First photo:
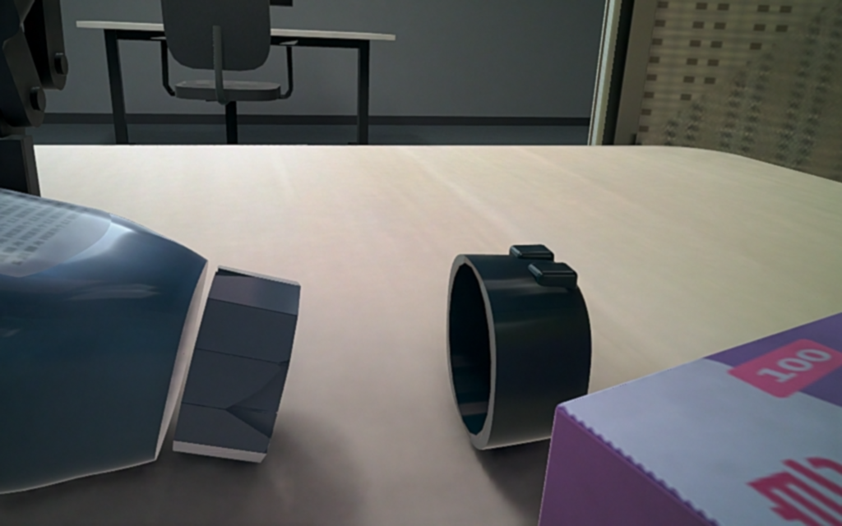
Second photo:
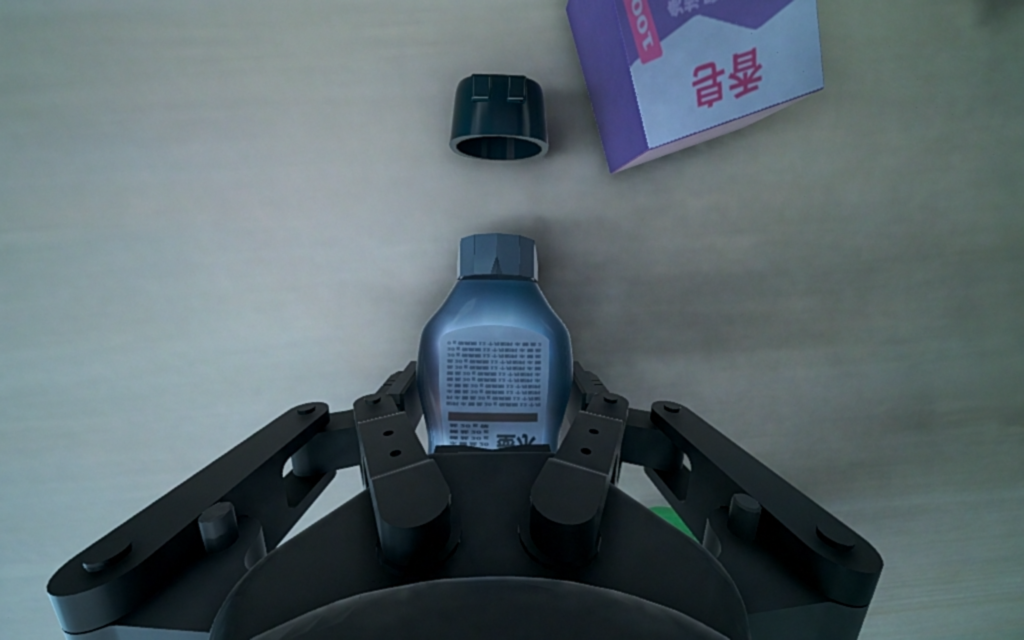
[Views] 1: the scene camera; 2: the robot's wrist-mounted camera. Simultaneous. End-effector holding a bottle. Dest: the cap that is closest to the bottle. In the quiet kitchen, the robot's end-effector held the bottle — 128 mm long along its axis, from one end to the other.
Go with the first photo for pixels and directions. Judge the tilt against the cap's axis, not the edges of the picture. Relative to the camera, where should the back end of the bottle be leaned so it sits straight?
Away from the camera

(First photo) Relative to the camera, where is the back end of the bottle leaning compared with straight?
Toward the camera

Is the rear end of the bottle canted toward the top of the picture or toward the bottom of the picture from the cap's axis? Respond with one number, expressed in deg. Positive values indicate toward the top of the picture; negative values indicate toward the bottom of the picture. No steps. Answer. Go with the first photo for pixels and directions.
14

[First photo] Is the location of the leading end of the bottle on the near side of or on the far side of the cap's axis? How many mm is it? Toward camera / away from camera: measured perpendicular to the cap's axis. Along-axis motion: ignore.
Far side, 1 mm
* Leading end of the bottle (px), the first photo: (280, 369)
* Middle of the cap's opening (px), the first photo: (467, 347)
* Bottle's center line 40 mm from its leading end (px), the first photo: (59, 328)
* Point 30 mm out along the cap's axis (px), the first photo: (318, 356)
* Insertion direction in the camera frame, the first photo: [0.98, -0.03, 0.18]
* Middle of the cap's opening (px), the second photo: (499, 149)
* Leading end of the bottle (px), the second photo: (497, 244)
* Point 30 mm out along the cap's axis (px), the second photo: (498, 226)
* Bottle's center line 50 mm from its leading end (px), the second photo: (495, 357)
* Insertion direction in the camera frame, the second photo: [0.02, -0.97, -0.24]
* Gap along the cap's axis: 37 mm
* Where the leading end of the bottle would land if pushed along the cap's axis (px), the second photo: (498, 151)
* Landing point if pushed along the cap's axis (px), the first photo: (466, 358)
